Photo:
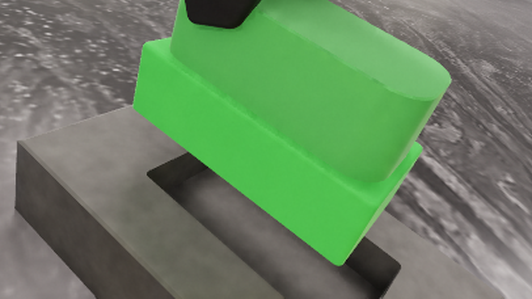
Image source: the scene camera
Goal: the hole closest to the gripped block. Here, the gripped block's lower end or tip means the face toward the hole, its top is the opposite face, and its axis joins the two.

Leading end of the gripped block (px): (263, 154)
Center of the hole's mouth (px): (276, 220)
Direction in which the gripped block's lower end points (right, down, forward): [-0.34, 0.80, 0.49]
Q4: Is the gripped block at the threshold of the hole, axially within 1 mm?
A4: No
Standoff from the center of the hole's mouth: 16 mm
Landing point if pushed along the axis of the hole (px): (245, 200)
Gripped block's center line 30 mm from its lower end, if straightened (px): (304, 52)
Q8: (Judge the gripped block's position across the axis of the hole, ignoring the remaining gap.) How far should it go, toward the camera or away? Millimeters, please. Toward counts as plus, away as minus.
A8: +2 mm
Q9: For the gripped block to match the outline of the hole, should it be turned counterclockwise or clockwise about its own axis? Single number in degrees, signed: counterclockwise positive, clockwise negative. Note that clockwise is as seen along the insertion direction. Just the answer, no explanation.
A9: -2
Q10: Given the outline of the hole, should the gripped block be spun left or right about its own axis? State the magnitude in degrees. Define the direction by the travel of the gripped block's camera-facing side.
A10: Left, 2°
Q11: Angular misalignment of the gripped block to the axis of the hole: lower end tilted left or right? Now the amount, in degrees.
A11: 0°
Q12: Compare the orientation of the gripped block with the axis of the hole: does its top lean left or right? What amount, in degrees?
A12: 0°
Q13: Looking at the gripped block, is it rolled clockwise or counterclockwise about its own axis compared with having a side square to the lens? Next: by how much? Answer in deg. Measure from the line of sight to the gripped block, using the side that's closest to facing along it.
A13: Clockwise, 23°
